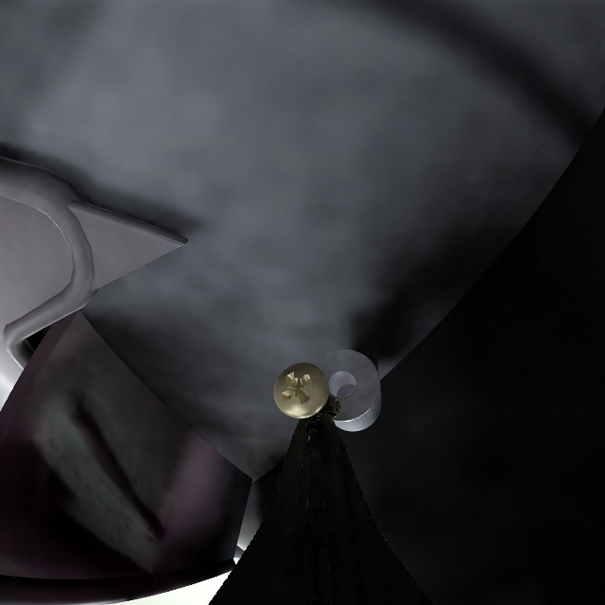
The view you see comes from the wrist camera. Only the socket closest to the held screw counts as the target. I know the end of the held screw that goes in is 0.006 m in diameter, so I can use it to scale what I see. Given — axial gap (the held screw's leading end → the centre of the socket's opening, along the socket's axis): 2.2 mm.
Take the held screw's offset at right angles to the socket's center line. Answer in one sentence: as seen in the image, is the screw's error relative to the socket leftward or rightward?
Its error is leftward.
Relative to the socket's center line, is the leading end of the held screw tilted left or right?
Right
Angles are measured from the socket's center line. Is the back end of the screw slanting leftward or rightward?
It slants leftward.
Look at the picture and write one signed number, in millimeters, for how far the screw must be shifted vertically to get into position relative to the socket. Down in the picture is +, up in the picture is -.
-7.2 mm
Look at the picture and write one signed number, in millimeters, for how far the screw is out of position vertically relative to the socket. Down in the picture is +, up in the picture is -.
+7.2 mm
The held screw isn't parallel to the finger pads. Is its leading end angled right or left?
Right
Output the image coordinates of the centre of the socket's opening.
(342, 384)
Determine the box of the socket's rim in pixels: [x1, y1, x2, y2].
[328, 371, 355, 397]
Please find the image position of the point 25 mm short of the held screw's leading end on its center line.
(300, 390)
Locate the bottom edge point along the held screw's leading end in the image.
(330, 418)
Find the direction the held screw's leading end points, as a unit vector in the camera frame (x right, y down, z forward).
[0.33, 0.45, 0.83]
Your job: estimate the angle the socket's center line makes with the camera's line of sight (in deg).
15°
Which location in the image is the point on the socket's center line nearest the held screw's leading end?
(341, 382)
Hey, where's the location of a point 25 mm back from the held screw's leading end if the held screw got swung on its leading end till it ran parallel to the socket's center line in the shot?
(310, 389)
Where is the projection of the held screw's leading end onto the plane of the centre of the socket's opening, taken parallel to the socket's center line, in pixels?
(331, 409)
